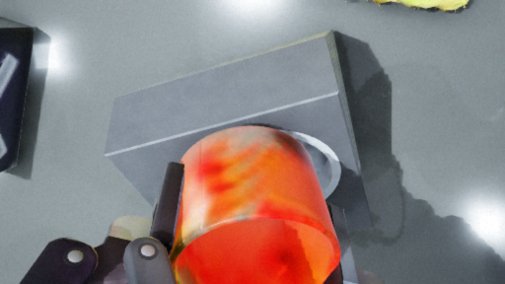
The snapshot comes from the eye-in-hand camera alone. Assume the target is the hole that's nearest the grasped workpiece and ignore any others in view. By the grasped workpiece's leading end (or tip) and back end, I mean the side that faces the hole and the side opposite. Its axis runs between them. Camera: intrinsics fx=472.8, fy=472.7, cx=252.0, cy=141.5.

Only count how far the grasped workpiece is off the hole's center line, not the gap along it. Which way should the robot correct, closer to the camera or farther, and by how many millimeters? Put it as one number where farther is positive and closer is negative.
+12.8 mm

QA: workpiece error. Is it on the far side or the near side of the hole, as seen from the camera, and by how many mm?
Near side, 12.8 mm

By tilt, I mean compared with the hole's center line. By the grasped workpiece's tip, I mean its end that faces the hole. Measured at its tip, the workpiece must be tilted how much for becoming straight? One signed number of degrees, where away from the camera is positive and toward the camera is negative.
-6°

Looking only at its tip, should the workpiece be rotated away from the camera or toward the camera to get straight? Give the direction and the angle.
Toward the camera, 6°

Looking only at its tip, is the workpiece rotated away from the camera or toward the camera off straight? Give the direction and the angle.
Away from the camera, 6°

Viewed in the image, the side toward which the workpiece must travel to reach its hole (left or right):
Right

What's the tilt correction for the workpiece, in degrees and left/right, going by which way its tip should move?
3° right

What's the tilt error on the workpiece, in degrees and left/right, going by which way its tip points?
3° left

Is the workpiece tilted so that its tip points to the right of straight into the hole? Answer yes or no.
no
